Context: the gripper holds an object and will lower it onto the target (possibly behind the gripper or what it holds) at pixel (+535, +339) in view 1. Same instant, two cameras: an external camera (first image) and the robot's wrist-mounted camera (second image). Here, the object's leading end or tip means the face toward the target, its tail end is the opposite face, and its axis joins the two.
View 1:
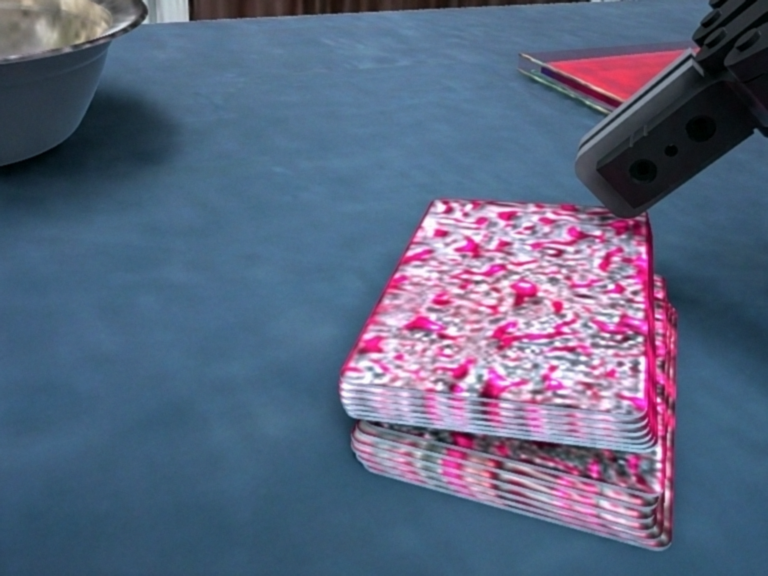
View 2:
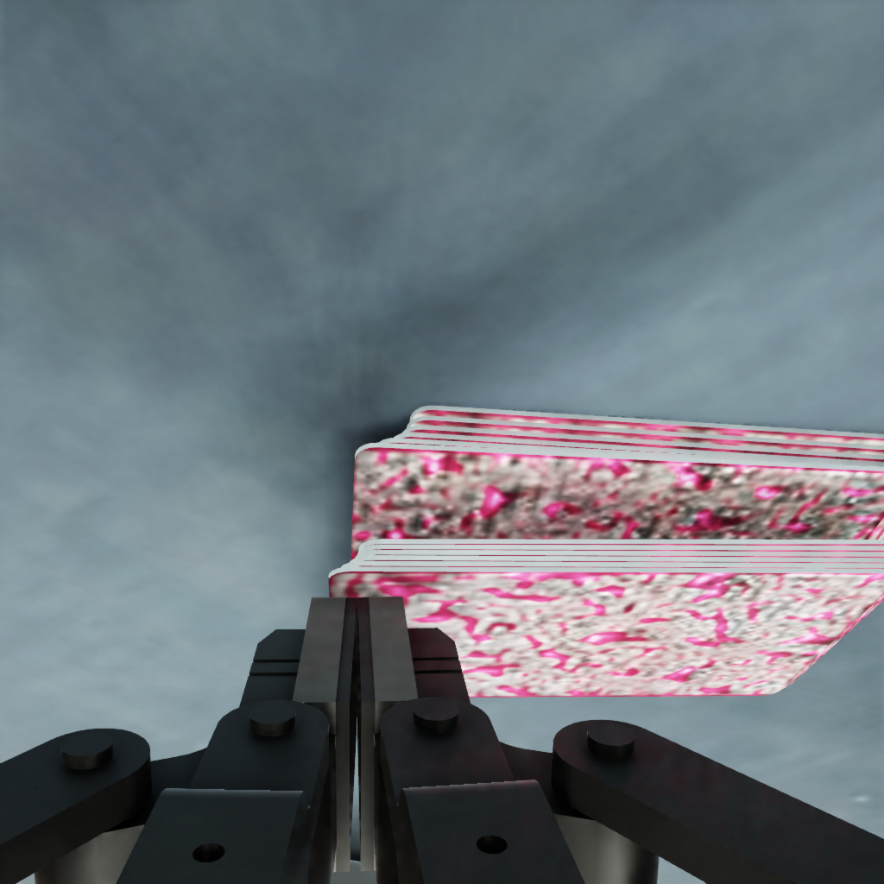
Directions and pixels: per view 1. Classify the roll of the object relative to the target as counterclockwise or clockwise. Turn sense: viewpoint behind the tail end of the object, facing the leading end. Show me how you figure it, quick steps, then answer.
Across its leading end, its midline runs from (394, 299) to (654, 320)
Matched to the target, that would run from (395, 296) to (654, 323)
So it's rolled about 2° counterclockwise
=> counterclockwise
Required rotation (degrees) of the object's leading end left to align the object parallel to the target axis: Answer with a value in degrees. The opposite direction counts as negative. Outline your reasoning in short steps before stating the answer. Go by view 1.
Leading end at (519, 309)
10 mm back along its center line: (519, 271)
If it were straight, that would be at (525, 271)
The difference has a component of 5.8 px left
At about 4.55 px/mm, that's 5.8 / 4.55 = 1.3 mm
Its tail end leans asin(1.3 / 10) = 7° that way, so its leading end points right
=> 7
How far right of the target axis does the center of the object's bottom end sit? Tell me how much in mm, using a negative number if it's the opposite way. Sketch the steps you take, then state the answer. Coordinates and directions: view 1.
Leading end at (519, 309), target at (535, 339)
Gap along the axis ≈ 7.5 mm
Pushed straight on, it lands at (514, 336)
Its miss has a component of 21.3 px left
Scale that way ≈ 4.35 px/mm
Offset = 21.3 / 4.35 = 4.9 mm
=> -4.9
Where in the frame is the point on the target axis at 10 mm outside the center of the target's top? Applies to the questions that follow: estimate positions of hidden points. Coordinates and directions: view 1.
(542, 303)
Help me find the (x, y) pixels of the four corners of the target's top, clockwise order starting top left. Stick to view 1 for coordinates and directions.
(455, 234), (669, 275), (664, 509), (349, 428)
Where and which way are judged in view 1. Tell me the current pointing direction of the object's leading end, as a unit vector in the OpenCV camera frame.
[0.07, 0.86, 0.50]
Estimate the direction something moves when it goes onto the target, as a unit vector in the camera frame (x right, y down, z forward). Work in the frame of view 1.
[-0.06, 0.86, 0.51]
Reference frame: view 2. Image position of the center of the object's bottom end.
(610, 615)
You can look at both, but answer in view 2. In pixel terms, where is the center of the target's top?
(608, 563)
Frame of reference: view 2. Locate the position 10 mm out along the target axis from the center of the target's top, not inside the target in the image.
(615, 613)
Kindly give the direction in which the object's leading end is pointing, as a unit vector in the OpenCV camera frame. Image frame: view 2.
[-0.03, -0.85, 0.53]
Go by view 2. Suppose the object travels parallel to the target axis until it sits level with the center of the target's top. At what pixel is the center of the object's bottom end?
(605, 578)
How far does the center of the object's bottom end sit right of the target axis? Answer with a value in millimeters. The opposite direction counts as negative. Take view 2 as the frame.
-0.8
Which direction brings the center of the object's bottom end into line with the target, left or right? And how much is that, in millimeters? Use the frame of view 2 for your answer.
right, 0.8 mm
